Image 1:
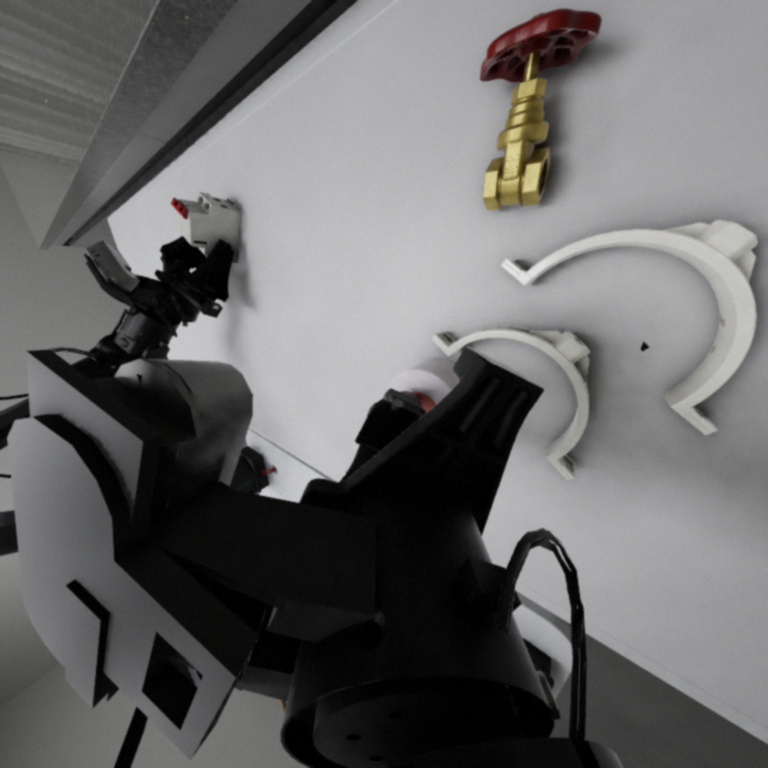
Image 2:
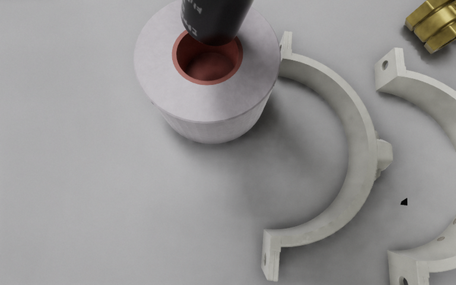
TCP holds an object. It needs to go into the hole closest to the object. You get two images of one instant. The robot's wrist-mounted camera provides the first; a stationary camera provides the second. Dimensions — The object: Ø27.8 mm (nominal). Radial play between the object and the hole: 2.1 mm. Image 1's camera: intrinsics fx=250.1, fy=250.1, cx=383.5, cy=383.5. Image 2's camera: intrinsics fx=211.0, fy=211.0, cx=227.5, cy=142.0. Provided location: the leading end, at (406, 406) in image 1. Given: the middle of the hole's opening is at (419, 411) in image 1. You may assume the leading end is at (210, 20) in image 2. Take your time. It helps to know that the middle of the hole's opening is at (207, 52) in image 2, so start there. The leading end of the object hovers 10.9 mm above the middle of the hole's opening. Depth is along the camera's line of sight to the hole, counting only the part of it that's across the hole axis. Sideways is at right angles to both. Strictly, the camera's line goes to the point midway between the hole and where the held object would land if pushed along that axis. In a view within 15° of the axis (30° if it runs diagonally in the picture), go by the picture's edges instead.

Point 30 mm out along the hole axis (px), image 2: (200, 1)
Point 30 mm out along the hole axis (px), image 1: (400, 426)

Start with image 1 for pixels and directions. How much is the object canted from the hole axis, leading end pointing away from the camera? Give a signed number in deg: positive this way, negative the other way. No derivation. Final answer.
16
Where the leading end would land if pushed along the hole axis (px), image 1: (412, 402)
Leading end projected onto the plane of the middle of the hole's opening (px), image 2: (211, 37)
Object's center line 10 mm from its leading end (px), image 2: (215, 4)
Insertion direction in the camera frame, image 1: [0.59, -0.30, 0.75]

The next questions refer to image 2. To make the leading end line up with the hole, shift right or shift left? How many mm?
3 mm left

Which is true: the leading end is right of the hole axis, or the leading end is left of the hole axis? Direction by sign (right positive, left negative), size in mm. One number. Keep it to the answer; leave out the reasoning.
3

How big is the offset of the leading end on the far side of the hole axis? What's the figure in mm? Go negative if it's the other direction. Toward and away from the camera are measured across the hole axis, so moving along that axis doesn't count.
9

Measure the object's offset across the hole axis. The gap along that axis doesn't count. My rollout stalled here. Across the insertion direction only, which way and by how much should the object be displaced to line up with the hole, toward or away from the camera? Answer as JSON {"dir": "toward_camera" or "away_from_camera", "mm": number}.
{"dir": "toward_camera", "mm": 9}
